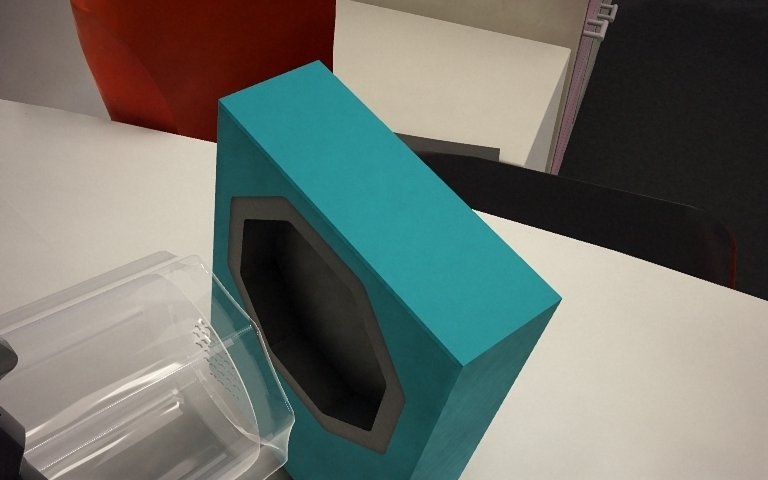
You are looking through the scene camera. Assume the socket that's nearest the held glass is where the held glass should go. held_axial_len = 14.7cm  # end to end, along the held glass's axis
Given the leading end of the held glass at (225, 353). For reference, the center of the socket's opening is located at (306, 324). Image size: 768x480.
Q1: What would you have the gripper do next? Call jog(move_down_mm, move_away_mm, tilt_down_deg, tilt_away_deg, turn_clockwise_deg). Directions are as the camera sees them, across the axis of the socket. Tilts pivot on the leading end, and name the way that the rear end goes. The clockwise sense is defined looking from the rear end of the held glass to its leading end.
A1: jog(4.3, 5.7, 0, 0, 0)
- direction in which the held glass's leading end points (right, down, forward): [0.76, -0.42, 0.50]
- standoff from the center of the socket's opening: 28.5 mm
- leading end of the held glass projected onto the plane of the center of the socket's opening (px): (306, 308)
